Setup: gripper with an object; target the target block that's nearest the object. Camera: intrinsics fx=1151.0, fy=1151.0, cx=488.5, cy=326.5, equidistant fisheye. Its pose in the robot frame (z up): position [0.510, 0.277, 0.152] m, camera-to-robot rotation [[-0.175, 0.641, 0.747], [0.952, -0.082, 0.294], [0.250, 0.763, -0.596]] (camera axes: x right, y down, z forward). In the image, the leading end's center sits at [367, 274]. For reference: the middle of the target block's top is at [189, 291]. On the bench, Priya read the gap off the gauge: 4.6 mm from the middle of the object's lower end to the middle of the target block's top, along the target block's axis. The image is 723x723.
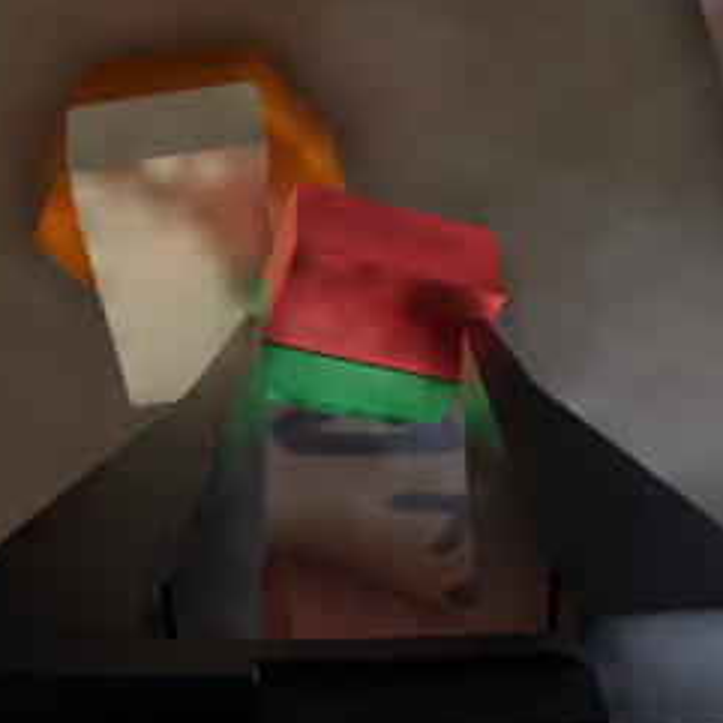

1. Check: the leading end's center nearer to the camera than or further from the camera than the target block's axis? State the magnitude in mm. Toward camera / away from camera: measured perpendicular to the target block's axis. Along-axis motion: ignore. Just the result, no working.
nearer, 2 mm
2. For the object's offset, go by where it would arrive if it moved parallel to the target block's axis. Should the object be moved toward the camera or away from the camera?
away from the camera
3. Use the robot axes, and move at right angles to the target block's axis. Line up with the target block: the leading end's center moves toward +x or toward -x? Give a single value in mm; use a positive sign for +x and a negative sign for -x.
6
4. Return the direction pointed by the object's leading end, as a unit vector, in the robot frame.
[0.15, 0.16, -0.98]
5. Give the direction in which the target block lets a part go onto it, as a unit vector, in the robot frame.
[0.00, 0.00, -1.00]
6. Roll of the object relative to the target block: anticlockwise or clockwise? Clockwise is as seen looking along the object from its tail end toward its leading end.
clockwise
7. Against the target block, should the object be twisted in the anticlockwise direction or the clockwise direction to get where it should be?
anticlockwise
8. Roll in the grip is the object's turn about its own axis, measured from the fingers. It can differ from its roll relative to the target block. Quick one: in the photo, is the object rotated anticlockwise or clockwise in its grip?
It's rotated clockwise in its grip.
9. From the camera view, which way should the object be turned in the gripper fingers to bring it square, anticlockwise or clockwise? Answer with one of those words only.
anticlockwise
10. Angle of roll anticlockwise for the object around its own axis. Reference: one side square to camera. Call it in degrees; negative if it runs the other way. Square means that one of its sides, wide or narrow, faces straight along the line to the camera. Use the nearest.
-21
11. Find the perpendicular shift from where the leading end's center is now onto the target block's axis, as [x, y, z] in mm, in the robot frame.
[6.1, -27.5, 0.0]
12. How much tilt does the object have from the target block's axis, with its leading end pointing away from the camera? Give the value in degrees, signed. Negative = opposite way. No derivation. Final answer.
10
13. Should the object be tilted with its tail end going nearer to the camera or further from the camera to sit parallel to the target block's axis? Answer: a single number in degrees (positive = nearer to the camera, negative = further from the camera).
-10
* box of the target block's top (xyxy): [63, 142, 291, 410]
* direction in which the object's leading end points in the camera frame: [-0.12, -0.67, 0.74]
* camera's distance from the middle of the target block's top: 18.4 cm
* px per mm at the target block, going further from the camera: 4.2
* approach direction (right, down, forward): [-0.25, -0.76, 0.60]
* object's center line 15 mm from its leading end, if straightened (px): [386, 348]
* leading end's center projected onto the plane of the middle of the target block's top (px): [362, 252]
